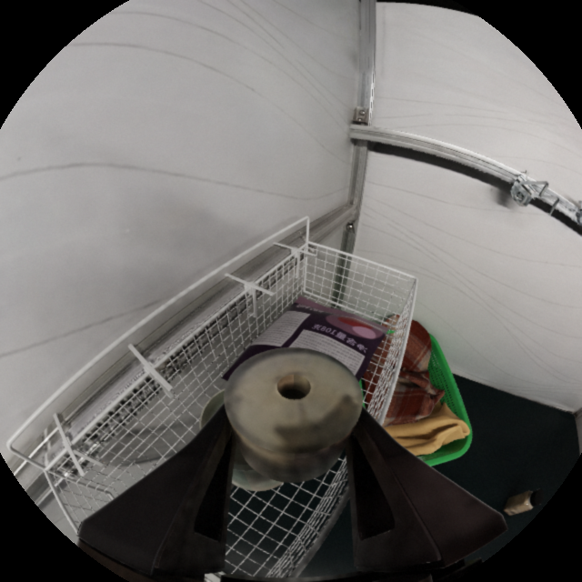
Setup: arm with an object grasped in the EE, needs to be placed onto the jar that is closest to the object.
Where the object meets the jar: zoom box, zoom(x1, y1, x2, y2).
zoom(90, 252, 420, 582)
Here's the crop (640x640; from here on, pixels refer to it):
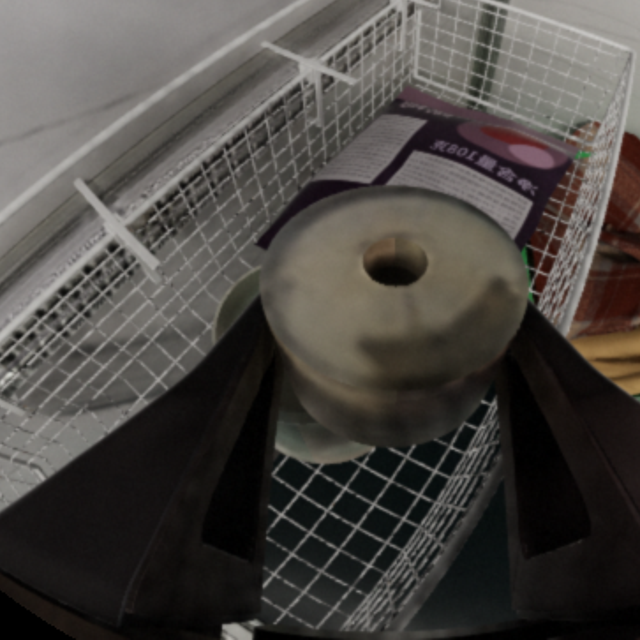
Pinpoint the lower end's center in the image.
(390, 353)
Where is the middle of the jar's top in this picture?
(295, 329)
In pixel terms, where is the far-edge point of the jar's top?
(285, 256)
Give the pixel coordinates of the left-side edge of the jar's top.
(210, 338)
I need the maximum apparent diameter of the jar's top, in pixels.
171
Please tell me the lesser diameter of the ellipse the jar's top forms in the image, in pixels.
155
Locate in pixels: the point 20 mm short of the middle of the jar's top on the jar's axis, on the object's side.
(282, 300)
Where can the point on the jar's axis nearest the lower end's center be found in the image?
(291, 322)
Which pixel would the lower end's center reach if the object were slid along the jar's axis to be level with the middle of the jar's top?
(390, 360)
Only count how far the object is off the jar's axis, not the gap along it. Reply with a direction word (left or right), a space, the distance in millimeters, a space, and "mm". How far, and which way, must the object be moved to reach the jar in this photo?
left 22 mm
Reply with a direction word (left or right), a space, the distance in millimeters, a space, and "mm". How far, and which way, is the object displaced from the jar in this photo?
right 22 mm
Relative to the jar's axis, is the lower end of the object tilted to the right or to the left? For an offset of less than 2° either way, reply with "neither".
left
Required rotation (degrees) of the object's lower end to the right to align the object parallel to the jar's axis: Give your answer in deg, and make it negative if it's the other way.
+2.6
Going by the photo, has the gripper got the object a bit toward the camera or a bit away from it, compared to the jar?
A bit toward the camera, 13 mm.
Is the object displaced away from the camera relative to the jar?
No
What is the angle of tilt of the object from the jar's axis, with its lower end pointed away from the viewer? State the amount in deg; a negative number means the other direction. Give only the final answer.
-11.3
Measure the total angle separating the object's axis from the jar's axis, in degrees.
11.6
